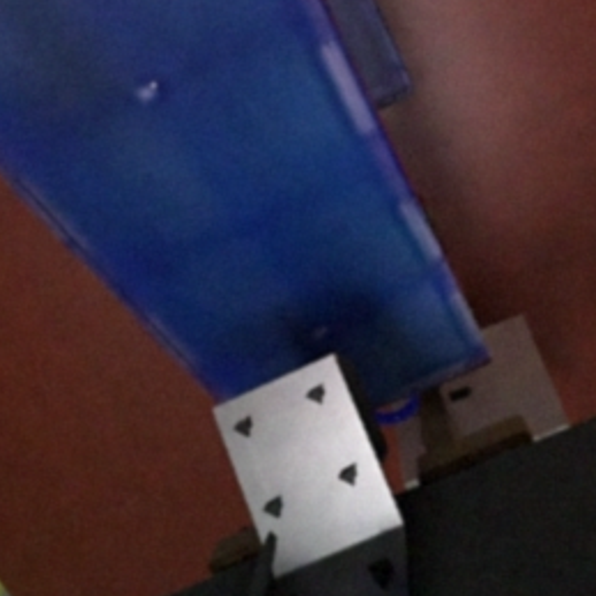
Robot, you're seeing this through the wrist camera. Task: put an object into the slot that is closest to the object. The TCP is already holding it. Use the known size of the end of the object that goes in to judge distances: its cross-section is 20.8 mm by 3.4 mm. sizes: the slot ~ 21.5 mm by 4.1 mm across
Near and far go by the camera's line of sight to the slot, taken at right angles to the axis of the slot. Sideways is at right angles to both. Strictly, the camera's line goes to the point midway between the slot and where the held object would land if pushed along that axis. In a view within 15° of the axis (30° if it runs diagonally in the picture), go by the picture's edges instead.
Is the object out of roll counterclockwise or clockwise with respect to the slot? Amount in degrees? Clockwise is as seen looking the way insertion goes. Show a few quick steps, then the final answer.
Across its leading end, its midline runs from [386, 425] to [415, 413]
Matched to the slot, that would run from [386, 424] to [415, 413]
So it's rolled about 1° counterclockwise
Answer: 1° counterclockwise
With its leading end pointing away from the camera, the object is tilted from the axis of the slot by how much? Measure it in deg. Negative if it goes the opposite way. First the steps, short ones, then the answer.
If it were straight, the object would be seen about 38° from end-on
It's seen about 39° from end-on
Its tail end leans 39 - 38 = 1° away from the camera, so its leading end points towards the camera
Answer: -1
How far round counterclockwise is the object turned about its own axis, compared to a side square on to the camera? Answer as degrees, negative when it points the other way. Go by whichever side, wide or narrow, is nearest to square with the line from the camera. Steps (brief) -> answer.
Across its leading end, its midline runs from [386, 425] to [415, 413]
Square to the camera, that would run from [388, 429] to [414, 409]
So it's rolled about 19° clockwise
Answer: -19
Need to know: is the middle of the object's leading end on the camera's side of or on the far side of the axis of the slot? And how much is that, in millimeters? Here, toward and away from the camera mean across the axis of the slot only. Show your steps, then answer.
Leading end at [401, 419], slot at [439, 401]
Gap along the axis ≈ 17.2 mm
Pushed straight in, it lands at [418, 445]
Its miss has a component of 23.5 px towards the camera
Scale that way ≈ 2.39 px/mm
Offset = 23.5 / 2.39 = 9.8 mm
Answer: 9.8 mm to the camera's side
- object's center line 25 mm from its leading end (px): [371, 375]
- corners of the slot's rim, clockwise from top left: [411, 406], [466, 386], [468, 396], [413, 416]
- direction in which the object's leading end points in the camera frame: [0.37, 0.75, 0.55]
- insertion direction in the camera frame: [0.36, 0.73, 0.57]
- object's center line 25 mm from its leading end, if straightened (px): [372, 376]
